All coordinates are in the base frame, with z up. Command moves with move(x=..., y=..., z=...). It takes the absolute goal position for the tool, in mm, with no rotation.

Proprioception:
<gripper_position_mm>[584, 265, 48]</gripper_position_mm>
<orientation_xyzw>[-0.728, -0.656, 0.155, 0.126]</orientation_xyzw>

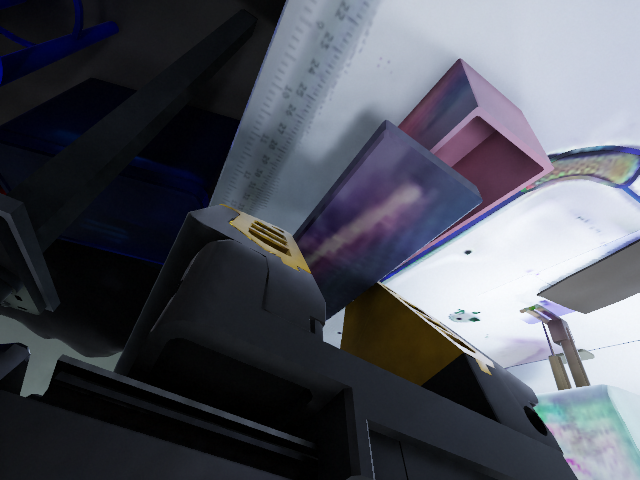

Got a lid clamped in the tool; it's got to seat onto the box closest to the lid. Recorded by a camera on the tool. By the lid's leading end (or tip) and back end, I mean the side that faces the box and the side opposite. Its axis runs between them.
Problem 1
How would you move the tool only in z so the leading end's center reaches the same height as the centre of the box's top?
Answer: move(x=584, y=265, z=38)
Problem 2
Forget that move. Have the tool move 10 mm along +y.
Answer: move(x=584, y=275, z=48)
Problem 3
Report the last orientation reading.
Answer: [-0.728, -0.656, 0.155, 0.126]
